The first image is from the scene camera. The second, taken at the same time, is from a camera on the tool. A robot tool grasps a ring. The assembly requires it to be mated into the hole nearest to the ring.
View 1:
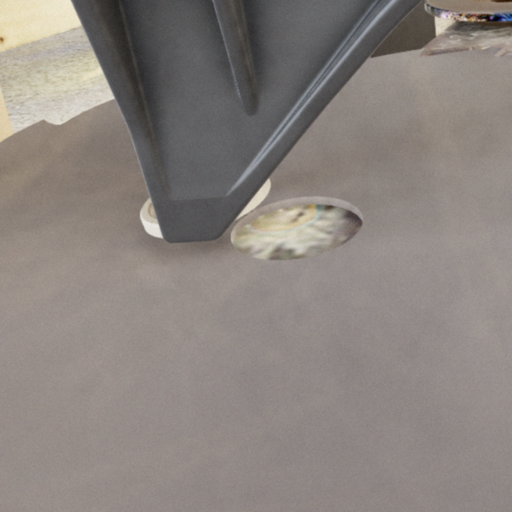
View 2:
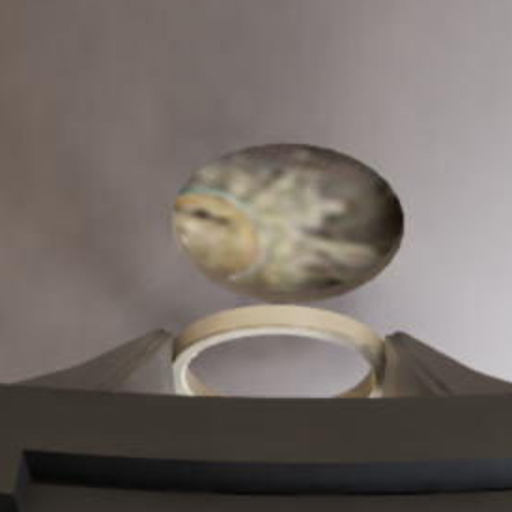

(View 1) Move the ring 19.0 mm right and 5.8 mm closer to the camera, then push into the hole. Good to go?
No. Tilt the ring's tail end 8° right, pivoting on its leading end. Then make that move, and slide it straight in.
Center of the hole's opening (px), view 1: [296, 225]
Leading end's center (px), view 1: [208, 203]
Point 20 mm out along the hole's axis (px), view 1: [283, 145]
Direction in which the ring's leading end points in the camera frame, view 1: [0.28, 0.89, 0.35]
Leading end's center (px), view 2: [279, 361]
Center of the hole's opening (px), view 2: [287, 228]
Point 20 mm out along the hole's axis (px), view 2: [283, 345]
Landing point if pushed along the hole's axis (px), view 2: [280, 323]
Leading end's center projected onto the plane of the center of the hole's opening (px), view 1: [213, 230]
